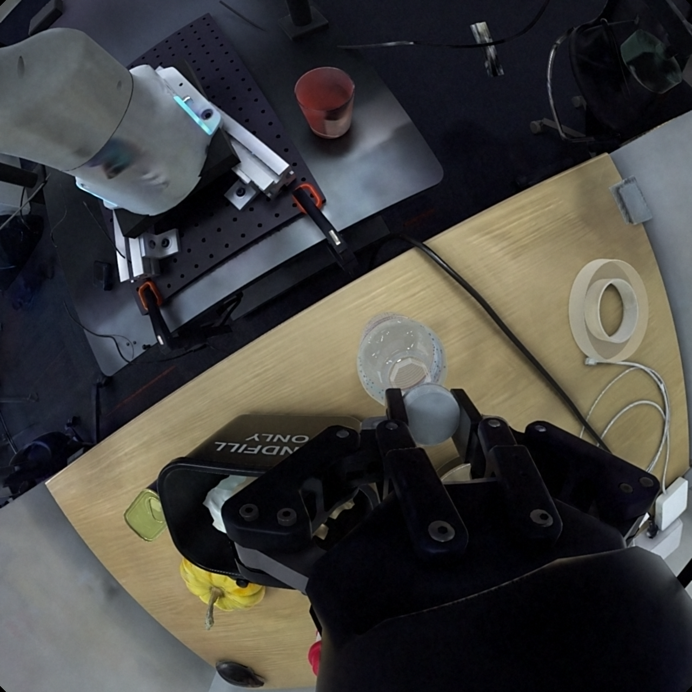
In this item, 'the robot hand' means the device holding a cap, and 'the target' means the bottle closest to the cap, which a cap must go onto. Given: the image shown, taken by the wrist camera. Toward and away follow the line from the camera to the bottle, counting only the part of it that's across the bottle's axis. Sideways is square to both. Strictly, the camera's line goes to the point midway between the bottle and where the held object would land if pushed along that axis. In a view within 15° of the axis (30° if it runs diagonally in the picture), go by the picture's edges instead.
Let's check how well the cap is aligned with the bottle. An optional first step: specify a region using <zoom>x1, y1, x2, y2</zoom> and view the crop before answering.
<zoom>340, 340, 480, 480</zoom>
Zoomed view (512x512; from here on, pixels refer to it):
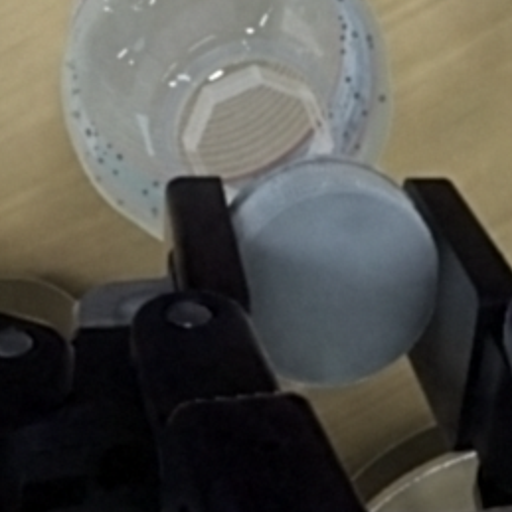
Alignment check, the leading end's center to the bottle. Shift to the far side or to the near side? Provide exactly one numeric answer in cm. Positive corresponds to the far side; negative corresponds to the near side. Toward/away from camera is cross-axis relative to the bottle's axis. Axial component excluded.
-0.8
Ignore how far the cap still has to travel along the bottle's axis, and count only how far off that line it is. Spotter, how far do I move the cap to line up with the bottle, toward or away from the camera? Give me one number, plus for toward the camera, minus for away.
+8 mm
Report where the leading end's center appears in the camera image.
(318, 258)
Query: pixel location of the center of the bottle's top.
(260, 148)
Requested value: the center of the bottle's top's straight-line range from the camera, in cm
19.2 cm
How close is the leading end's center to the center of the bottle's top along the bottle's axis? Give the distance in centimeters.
3.3 cm
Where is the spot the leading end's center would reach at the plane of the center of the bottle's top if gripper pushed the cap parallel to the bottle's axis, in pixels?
(281, 189)
